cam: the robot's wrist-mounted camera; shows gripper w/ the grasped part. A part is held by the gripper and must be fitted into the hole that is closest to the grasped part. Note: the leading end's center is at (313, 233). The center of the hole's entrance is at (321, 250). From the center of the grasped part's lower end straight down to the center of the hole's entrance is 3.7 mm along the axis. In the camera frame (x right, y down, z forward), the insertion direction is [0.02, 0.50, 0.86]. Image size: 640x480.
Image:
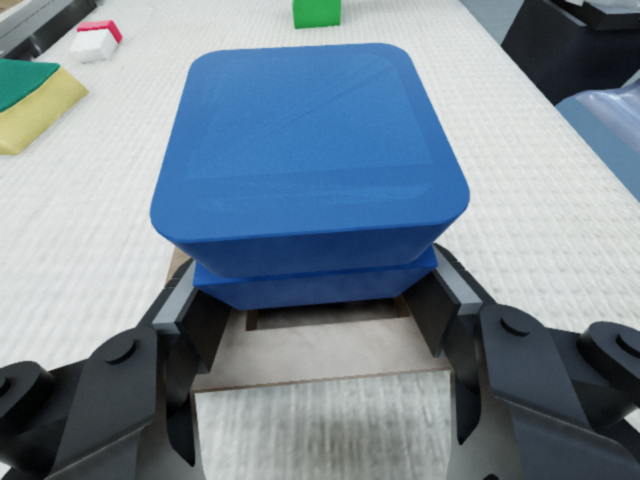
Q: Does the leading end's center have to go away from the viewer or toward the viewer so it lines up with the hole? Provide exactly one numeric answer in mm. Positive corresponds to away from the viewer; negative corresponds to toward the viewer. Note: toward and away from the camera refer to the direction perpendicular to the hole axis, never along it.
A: -7.1

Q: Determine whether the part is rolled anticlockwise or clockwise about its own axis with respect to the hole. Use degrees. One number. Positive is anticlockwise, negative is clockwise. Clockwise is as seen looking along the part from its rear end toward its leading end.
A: +0.2

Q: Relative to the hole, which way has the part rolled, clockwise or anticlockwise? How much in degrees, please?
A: Anticlockwise, 0.2 degrees

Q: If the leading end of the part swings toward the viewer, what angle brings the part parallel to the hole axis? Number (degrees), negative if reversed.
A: +4.4

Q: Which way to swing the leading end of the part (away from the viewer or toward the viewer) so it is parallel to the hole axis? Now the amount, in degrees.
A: Toward, 4.4 degrees

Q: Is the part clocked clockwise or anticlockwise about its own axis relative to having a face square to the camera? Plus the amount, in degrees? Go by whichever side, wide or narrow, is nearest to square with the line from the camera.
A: Anticlockwise, 1.1 degrees

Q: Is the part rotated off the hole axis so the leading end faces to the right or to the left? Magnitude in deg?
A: Left, 1.0 degrees
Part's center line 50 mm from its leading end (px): (308, 145)
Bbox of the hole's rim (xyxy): [245, 192, 410, 331]
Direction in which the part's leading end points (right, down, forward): [0.00, 0.44, 0.90]
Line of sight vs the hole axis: 27.5 degrees
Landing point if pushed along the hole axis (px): (313, 237)
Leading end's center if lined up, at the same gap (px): (321, 247)
